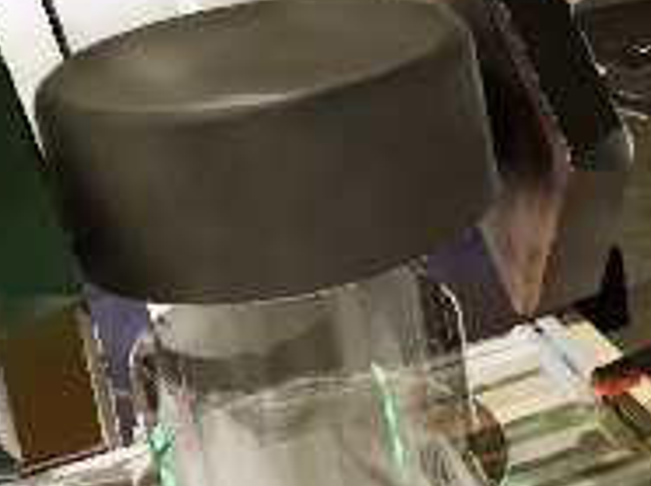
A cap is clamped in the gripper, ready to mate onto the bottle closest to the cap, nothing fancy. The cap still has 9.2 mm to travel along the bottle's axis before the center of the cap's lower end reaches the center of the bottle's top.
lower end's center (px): [291, 217]
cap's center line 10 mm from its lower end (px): [262, 85]
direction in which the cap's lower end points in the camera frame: [0.08, 0.89, 0.45]
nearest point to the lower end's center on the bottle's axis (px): [268, 208]

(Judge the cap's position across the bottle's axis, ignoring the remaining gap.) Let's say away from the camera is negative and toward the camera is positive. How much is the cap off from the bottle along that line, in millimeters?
+2.8 mm

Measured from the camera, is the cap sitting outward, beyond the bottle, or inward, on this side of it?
Inward

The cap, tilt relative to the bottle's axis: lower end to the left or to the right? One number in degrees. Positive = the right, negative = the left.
1

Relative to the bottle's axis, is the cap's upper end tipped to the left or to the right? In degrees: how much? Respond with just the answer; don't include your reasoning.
1 deg left

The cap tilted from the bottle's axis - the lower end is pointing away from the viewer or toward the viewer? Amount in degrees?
0 deg

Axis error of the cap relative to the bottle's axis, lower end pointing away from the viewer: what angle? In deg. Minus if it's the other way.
0

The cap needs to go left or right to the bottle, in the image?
Left

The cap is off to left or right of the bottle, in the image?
Right
